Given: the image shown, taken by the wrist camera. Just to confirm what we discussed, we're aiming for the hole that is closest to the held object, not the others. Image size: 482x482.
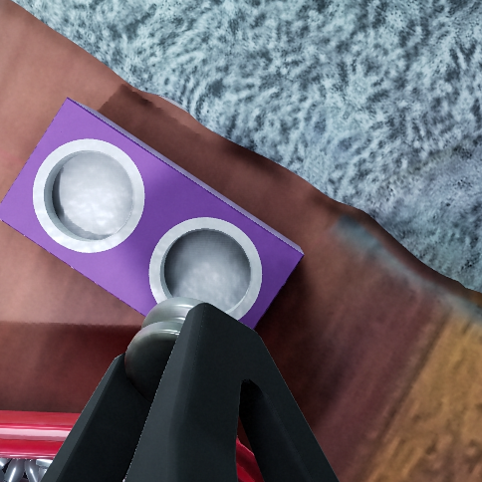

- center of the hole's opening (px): (205, 274)
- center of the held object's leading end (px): (190, 336)
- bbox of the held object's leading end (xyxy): [145, 295, 236, 375]
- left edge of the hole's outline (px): (159, 273)
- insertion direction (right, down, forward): [0.06, -0.07, 1.00]
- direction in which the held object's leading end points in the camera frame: [0.23, -0.46, 0.86]

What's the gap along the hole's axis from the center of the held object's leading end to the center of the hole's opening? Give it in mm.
Hard to tell from nearly end-on: roughly 23 to 40 mm. A look from the side would settle it.
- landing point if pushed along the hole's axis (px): (208, 305)
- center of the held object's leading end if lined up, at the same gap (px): (186, 296)

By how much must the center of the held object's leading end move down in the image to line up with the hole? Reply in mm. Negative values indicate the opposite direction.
-7.2

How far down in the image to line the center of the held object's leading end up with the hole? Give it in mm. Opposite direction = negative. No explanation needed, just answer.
-7.2

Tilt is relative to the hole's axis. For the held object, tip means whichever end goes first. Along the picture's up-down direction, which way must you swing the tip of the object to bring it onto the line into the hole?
Downward

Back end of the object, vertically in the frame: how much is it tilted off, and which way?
23°, down
